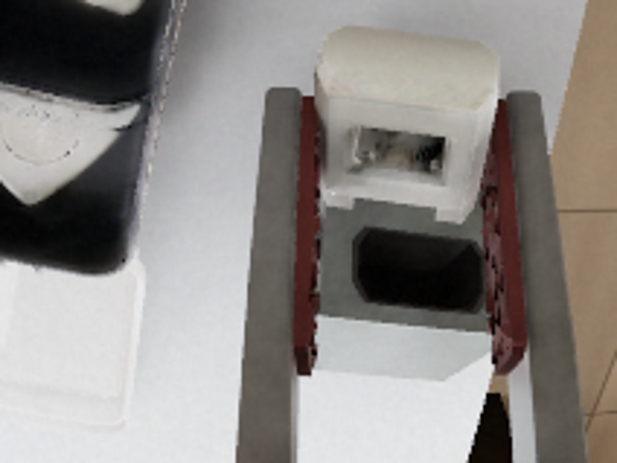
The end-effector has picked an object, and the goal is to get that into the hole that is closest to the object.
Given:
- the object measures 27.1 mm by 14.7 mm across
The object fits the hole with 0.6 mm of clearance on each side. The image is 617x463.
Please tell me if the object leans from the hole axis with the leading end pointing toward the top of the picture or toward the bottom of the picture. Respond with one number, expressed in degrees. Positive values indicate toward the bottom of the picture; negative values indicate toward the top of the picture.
8
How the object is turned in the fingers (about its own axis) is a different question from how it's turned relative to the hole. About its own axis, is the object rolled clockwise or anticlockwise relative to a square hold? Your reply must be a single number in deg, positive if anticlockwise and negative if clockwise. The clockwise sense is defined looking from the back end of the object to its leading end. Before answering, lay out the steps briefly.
Across its leading end, its midline runs from [323, 181] to [472, 201]
Square in the fingers, that would run from [322, 191] to [472, 191]
So it's rolled about 9° clockwise
Answer: -9
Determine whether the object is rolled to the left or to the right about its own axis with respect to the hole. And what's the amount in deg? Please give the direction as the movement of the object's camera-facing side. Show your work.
Across its leading end, its midline runs from [323, 181] to [472, 201]
Matched to the hole, that would run from [322, 190] to [472, 192]
So it's rolled about 8° to the left
Answer: left, 8 degrees
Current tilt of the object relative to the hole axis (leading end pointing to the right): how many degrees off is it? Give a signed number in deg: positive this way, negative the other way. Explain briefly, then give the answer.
Leading end at [397, 191]
30 mm back along its center line: [406, 79]
If it were straight, that would be at [462, 109]
The difference has a component of 53.1 px to the left
At about 6.44 px/mm, that's 53.1 / 6.44 = 8.2 mm
Its back end leans asin(8.2 / 30) = 16° that way, so its leading end points to the right
Answer: 16
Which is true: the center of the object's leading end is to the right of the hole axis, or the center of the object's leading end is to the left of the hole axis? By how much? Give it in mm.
left, 18.0 mm
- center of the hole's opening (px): [421, 270]
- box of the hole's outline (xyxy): [357, 230, 482, 310]
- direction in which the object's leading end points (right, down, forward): [-0.07, 0.68, 0.73]
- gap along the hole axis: 37.5 mm
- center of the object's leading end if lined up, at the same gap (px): [492, 202]
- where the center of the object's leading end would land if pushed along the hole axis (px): [340, 263]
